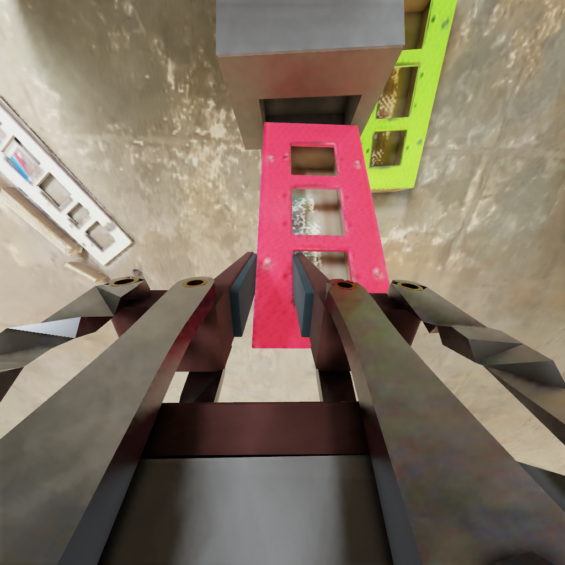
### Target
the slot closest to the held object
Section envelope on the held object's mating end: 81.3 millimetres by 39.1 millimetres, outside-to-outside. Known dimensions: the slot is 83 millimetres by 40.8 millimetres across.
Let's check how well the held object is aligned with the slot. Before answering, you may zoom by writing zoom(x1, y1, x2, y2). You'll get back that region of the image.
zoom(190, 10, 490, 310)
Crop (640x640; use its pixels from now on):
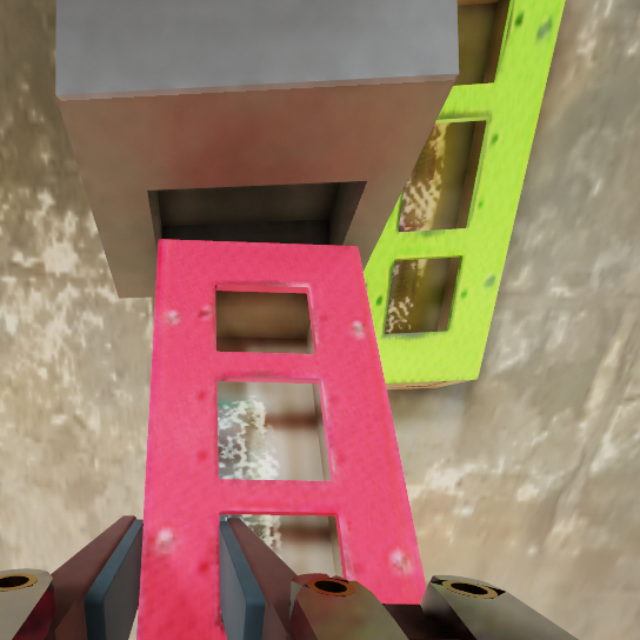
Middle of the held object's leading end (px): (250, 294)
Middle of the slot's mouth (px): (250, 239)
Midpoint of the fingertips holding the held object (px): (181, 551)
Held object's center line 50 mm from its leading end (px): (255, 379)
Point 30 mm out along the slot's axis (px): (250, 306)
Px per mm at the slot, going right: 2.3
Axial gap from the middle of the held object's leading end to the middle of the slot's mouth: 17.7 mm
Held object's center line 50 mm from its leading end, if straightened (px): (251, 401)
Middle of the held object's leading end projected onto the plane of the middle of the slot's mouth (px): (250, 256)

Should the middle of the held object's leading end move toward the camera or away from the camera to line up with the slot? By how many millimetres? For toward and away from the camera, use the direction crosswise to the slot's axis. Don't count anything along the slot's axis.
Toward, 8.3 mm

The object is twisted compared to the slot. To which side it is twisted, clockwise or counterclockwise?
Clockwise

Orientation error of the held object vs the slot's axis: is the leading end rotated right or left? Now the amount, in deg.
Left, 1.9°

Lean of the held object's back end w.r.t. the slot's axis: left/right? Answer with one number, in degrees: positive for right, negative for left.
1.9

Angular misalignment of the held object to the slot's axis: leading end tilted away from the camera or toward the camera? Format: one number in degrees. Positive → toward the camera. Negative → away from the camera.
-16.0

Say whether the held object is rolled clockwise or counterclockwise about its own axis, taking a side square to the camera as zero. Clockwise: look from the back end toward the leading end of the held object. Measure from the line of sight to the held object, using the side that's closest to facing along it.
Clockwise
